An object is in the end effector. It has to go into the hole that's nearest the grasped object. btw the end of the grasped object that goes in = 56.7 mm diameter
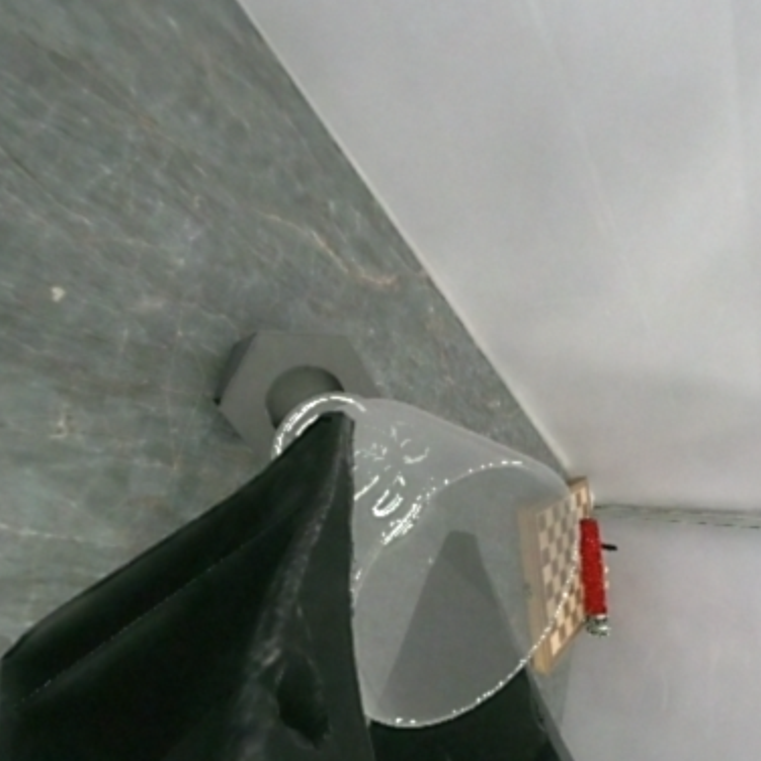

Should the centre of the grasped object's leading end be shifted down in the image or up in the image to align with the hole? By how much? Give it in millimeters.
Down, 6 mm

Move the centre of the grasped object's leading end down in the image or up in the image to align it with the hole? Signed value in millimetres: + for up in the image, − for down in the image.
-6
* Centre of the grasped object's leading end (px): (334, 450)
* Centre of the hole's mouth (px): (307, 404)
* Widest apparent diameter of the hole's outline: 82 px
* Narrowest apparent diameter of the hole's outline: 76 px
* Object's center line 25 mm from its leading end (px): (352, 467)
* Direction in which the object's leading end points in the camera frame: [-0.50, -0.24, 0.83]

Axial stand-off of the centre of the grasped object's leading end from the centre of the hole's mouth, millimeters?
Hard to tell when looking along the axis: about 98 to 130 mm. A look from the side would settle it.
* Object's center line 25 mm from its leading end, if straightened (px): (345, 469)
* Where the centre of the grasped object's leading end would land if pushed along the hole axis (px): (303, 397)
